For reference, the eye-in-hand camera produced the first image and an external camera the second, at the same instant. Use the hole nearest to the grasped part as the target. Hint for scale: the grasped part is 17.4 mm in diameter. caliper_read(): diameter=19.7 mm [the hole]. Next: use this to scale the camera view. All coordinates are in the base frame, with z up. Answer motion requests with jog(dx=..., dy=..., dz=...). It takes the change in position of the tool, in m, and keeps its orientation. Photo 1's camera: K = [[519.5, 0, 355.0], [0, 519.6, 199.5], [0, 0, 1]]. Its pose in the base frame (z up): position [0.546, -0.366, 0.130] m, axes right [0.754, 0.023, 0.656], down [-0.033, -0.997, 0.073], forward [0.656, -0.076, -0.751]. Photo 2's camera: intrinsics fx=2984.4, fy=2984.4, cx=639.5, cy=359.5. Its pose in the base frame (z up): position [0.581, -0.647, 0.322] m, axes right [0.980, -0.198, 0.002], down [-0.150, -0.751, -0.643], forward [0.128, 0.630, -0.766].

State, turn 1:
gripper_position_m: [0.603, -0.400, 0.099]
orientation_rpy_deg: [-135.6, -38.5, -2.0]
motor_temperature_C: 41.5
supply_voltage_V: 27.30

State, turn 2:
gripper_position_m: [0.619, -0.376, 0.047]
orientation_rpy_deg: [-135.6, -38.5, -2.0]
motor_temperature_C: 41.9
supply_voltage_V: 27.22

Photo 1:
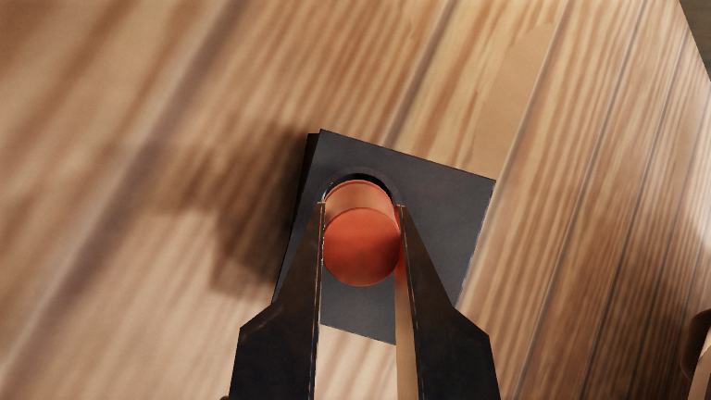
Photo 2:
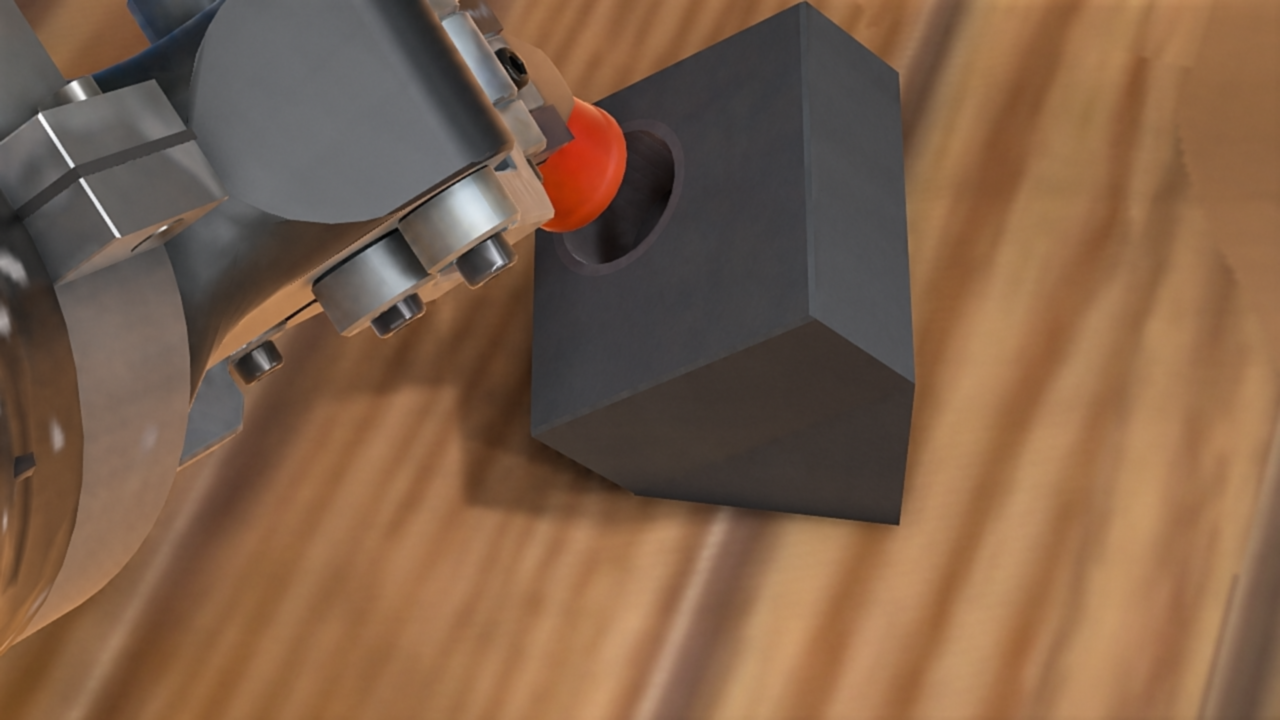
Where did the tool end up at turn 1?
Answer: [0.603, -0.400, 0.099]
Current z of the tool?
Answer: 0.047 m
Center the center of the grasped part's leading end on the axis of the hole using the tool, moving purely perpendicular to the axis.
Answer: jog(dx=0.000, dy=0.000, dz=0.000)
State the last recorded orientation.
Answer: [-135.6, -38.5, -2.0]
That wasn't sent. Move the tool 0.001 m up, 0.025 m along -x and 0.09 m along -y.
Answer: jog(dx=-0.025, dy=-0.090, dz=0.001)
